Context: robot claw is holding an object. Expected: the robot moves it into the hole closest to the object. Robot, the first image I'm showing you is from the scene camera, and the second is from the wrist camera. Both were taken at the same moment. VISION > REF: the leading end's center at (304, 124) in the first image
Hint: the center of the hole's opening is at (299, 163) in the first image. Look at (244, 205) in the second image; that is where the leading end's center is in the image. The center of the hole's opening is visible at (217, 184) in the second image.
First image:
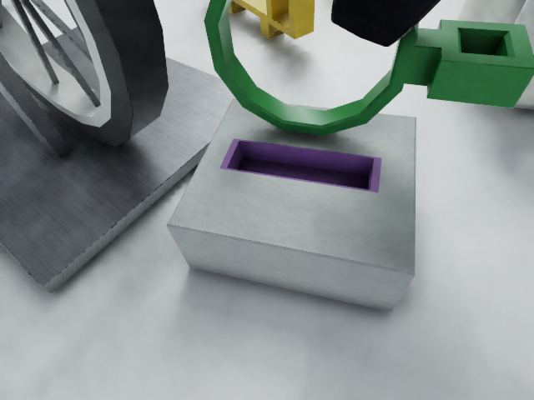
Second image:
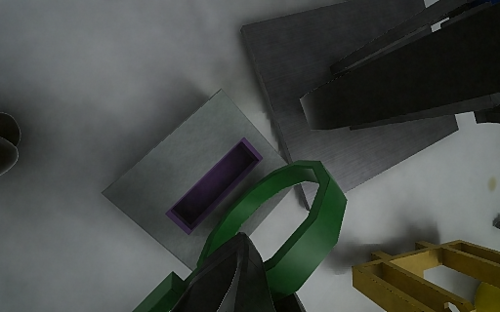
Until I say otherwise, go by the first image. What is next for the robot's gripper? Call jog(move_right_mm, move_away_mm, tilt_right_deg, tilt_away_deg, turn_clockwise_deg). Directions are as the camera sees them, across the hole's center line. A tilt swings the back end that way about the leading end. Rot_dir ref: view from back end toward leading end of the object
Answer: jog(-1.9, -21.3, 0, 1, -2)
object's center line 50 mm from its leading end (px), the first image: (307, 8)
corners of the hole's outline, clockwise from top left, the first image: (239, 140), (373, 158), (370, 189), (226, 168)
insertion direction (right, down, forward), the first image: [0.07, 0.61, 0.79]
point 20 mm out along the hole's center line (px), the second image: (223, 188)
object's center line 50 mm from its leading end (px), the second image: (277, 230)
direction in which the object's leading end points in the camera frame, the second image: [-0.29, 0.01, 0.96]
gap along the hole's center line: 3.3 mm
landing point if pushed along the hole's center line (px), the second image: (242, 204)
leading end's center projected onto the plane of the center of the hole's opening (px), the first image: (304, 129)
